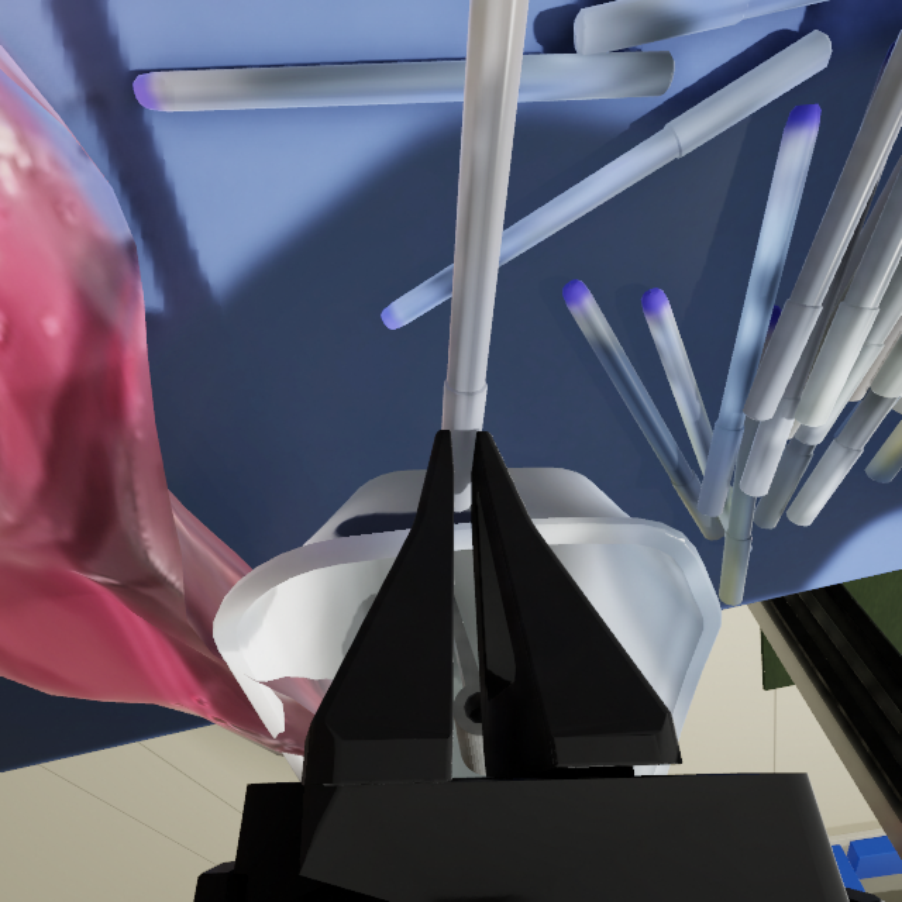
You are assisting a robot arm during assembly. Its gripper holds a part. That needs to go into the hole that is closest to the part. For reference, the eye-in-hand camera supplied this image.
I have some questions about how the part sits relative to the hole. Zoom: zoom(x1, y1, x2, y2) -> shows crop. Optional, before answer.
zoom(290, 360, 740, 810)
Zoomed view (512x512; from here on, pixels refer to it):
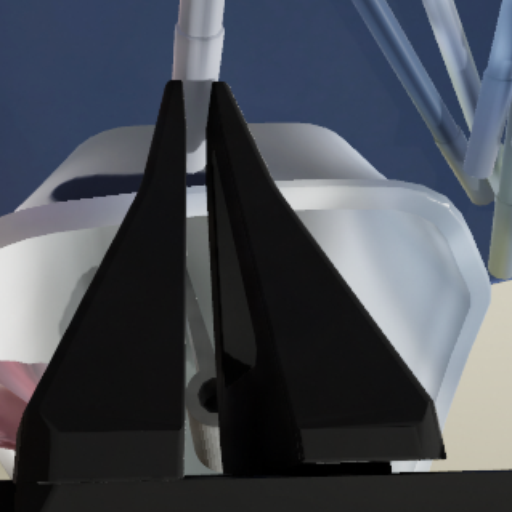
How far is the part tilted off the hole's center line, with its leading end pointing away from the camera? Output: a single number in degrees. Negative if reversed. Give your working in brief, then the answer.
Leading end at (187,163)
30 mm back along its center line: (195,71)
If it were straight, that would be at (175,64)
The difference has a component of 7.5 px toward the camera
At about 2.29 px/mm, that's 7.5 / 2.29 = 3.3 mm
Its back end leans asin(3.3 / 30) = 6° that way, so its leading end points away from the camera
=> 6
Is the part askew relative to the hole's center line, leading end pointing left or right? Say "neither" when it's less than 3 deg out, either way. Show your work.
Leading end at (187,163)
30 mm back along its center line: (195,71)
If it were straight, that would be at (175,64)
The difference has a component of 19.2 px right
At about 4.38 px/mm, that's 19.2 / 4.38 = 4.4 mm
Its back end leans asin(4.4 / 30) = 8° that way, so its leading end points left
=> Left
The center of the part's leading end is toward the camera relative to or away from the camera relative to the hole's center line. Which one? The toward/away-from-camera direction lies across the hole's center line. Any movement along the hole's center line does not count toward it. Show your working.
Leading end at (187,163), hole at (216,394)
Gap along the axis ≈ 109.2 mm
Pushed straight in, it lands at (216,388)
Its miss has a component of 6.5 px away from the camera
Scale that way ≈ 2.67 px/mm
Offset = 6.5 / 2.67 = 2.4 mm
=> Away
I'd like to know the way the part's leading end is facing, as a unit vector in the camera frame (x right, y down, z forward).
[-0.05, 0.76, 0.65]
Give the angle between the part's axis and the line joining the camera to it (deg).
44 deg
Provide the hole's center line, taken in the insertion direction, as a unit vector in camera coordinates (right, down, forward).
[0.10, 0.81, 0.57]
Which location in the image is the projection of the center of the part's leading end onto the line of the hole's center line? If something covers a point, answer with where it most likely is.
(187,169)
